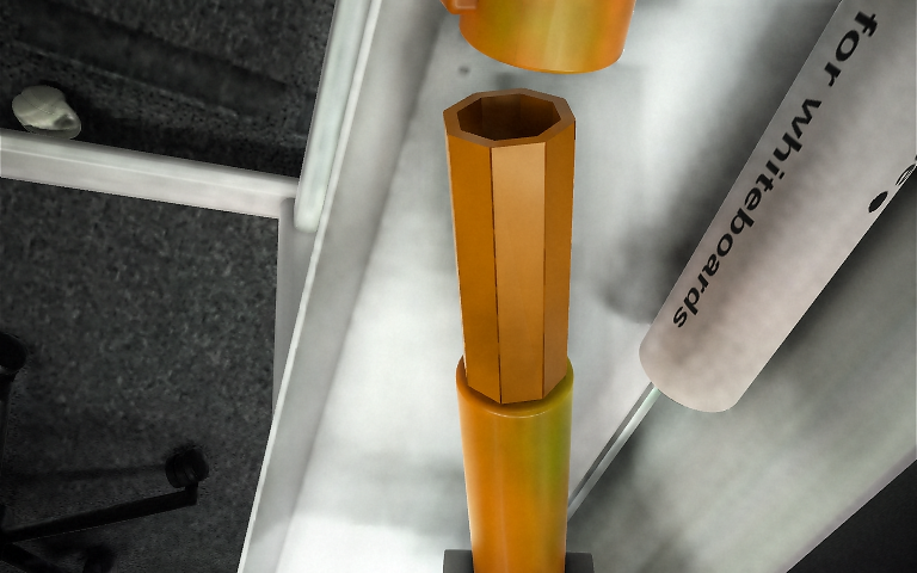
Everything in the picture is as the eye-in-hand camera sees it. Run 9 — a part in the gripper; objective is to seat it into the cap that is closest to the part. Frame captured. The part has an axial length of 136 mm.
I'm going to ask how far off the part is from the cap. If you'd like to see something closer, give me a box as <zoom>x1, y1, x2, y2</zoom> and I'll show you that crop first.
<zoom>230, 0, 730, 500</zoom>
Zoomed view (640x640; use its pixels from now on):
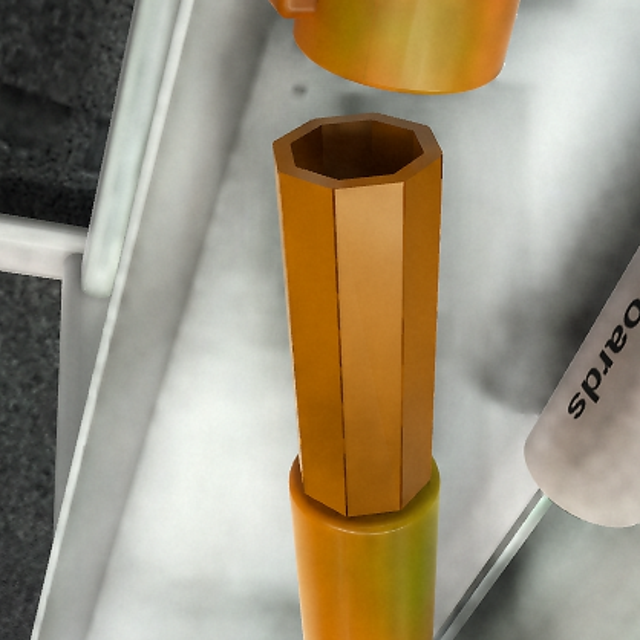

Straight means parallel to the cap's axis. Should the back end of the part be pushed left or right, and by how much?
Left, 10.7°

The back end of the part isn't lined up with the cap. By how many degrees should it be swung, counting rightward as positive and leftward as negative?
-10.7°

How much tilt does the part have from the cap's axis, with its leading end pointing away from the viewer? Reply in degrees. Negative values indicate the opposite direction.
1.4

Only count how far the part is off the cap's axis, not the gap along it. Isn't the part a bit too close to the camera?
Yes

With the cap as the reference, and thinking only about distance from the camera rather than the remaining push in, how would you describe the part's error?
Closer to the camera than the target

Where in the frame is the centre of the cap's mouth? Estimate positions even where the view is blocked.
(397, 48)

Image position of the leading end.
(355, 148)

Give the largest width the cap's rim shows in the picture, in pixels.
194 px

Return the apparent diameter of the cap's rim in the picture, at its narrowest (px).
75 px

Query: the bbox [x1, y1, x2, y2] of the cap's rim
[301, 10, 492, 91]

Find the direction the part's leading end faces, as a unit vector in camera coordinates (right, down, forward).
[-0.06, -0.78, -0.62]

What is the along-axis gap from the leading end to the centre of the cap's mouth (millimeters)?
7.2 mm

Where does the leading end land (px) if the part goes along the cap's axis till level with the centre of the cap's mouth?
(371, 61)

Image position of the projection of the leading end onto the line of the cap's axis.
(380, 132)

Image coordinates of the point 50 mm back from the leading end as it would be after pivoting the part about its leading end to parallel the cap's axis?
(285, 539)
